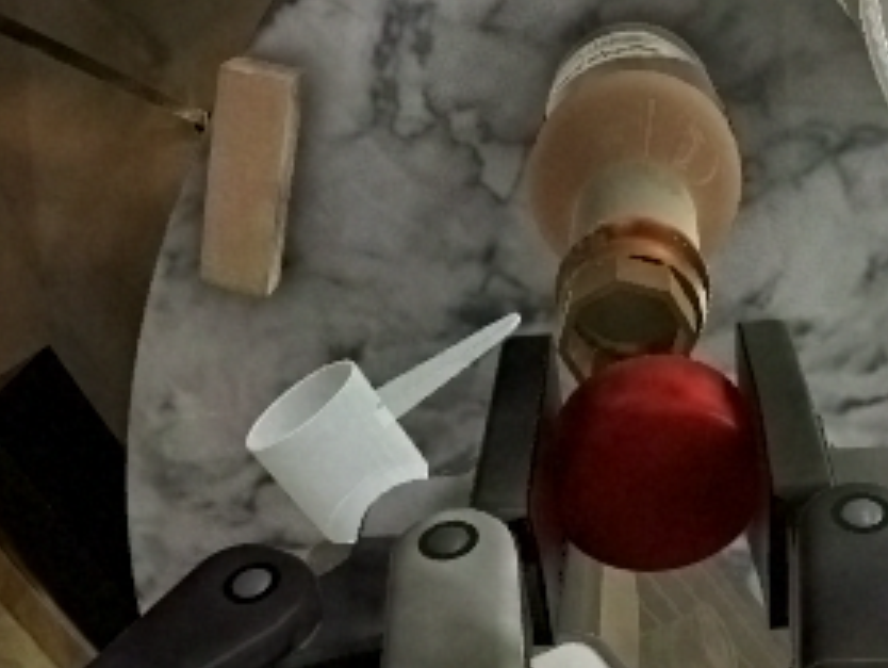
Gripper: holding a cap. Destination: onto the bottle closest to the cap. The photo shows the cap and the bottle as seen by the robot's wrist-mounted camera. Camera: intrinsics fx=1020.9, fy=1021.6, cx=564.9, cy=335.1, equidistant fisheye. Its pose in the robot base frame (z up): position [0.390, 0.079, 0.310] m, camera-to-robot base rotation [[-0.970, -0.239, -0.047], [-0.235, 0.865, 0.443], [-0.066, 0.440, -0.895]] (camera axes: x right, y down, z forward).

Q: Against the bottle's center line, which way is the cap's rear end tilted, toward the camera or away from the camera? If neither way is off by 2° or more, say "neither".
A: neither
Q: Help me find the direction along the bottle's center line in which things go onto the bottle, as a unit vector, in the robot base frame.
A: [0.00, 0.00, -1.00]
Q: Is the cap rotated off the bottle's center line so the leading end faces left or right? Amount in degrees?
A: right, 1°
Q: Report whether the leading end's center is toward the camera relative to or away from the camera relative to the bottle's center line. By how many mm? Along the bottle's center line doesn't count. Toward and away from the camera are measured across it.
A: away, 0.1 mm
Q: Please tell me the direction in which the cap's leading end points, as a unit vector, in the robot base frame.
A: [-0.01, 0.00, -1.00]
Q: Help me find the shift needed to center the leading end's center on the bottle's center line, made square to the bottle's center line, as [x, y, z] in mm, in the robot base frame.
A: [3.4, 0.8, 0.0]
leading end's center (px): (651, 439)
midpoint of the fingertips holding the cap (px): (649, 390)
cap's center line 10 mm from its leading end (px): (650, 483)
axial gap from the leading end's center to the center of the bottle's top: 26.7 mm
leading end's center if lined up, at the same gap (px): (623, 438)
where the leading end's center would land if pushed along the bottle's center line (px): (649, 344)
